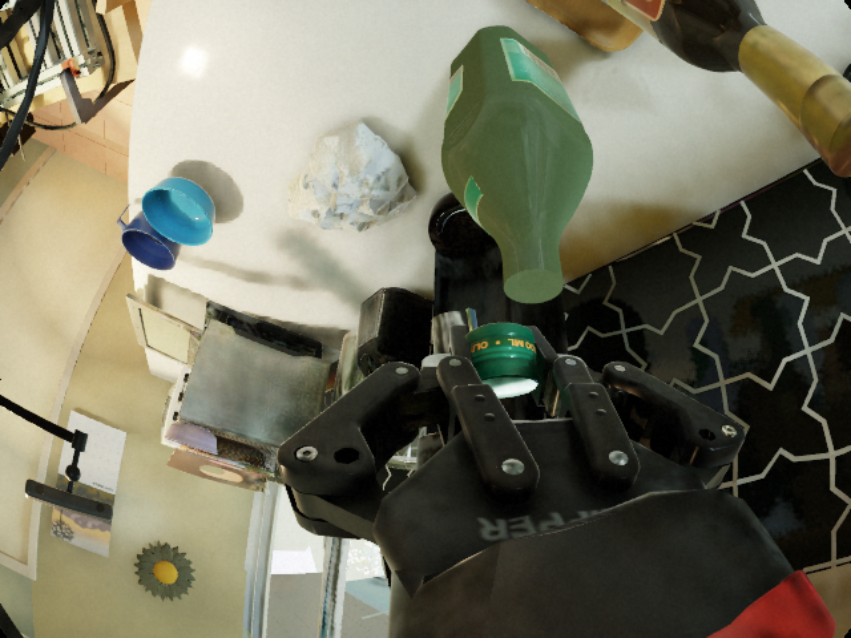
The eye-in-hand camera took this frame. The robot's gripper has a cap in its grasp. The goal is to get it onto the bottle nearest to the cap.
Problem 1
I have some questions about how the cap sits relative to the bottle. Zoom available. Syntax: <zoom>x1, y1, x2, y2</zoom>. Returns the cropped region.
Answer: <zoom>460, 260, 640, 440</zoom>
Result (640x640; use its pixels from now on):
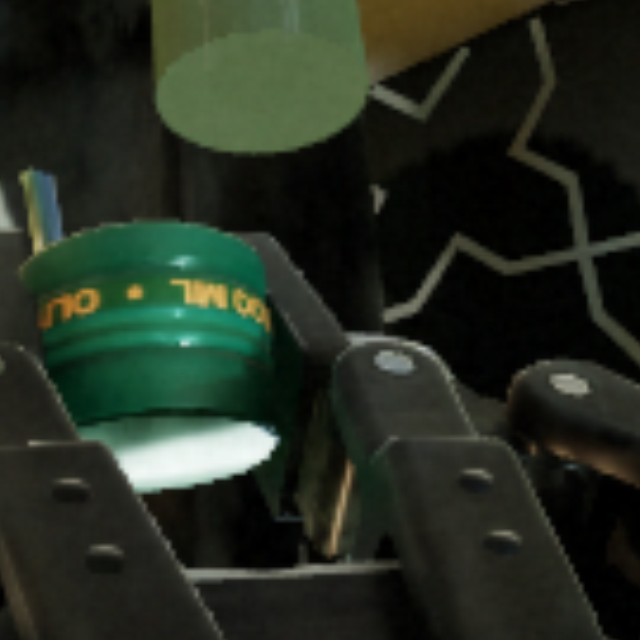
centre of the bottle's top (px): (262, 96)
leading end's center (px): (137, 275)
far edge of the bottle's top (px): (260, 153)
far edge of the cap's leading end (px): (144, 323)
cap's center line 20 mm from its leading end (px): (149, 430)
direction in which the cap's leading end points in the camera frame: [0.02, -0.88, 0.47]
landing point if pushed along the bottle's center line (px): (136, 173)
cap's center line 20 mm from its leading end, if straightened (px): (137, 429)
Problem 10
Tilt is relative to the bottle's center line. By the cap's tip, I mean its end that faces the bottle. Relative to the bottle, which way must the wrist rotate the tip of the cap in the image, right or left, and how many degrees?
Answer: Right, 4 degrees
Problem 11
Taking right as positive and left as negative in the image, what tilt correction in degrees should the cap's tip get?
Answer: 4°
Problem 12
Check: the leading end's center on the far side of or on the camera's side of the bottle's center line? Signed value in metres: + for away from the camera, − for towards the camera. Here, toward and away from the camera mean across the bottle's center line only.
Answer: 0.016
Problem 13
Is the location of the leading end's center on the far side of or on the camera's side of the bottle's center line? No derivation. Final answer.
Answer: far side
